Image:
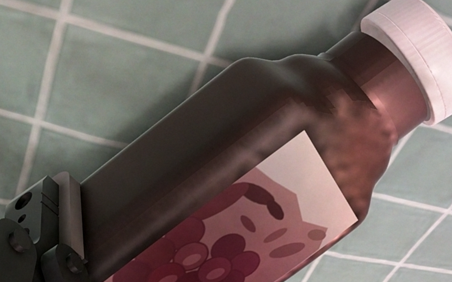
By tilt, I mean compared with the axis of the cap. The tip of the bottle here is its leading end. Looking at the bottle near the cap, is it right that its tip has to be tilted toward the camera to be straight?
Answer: Yes

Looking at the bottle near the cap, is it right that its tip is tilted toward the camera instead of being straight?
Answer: No

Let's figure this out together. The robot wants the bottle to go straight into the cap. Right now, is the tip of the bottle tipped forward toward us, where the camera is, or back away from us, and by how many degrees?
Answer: Back away from us, 7.6 degrees.

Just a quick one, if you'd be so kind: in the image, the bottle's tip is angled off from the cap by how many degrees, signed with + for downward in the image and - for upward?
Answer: -6.0°

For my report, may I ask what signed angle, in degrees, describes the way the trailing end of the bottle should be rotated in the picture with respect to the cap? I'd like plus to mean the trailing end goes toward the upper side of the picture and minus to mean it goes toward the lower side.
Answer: +6.0°

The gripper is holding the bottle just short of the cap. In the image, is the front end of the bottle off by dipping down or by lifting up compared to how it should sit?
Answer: up

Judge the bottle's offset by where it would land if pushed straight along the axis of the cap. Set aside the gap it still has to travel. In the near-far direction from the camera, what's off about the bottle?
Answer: It's too near the camera.
